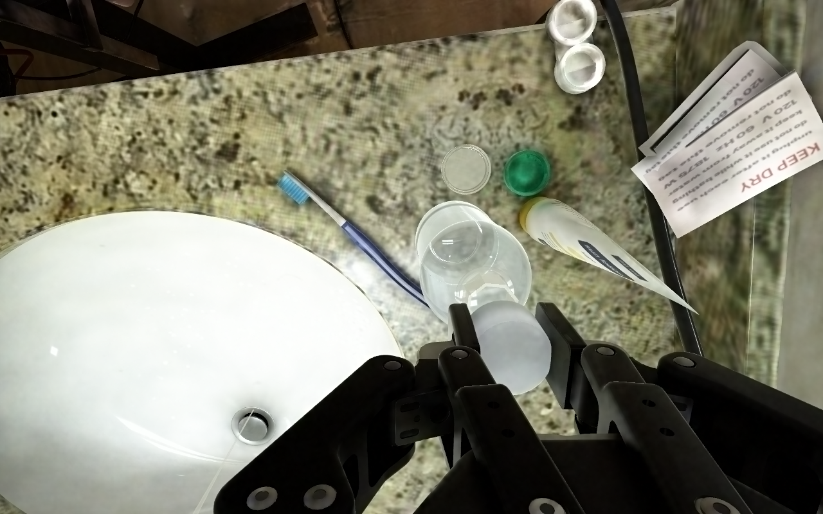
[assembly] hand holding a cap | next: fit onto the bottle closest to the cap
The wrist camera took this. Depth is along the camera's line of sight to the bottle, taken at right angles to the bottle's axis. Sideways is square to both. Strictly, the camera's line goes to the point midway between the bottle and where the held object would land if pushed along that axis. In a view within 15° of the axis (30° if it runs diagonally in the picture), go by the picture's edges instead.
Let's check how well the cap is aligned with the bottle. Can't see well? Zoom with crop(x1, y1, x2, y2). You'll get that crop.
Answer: crop(430, 280, 570, 420)
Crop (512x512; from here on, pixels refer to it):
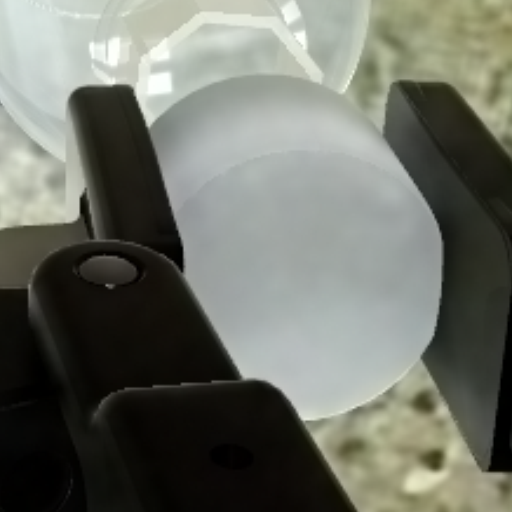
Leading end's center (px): (257, 205)
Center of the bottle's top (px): (226, 102)
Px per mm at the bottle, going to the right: 8.4
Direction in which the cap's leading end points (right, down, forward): [-0.01, -0.26, 0.97]
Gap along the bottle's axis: 28 mm
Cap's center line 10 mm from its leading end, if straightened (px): (278, 247)
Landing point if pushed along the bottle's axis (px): (210, 108)
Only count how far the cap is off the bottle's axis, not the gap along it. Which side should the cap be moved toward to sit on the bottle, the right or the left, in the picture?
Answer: right
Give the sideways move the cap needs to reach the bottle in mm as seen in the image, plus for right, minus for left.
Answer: +2 mm
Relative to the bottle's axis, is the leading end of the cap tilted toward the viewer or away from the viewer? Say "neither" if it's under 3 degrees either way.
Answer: neither
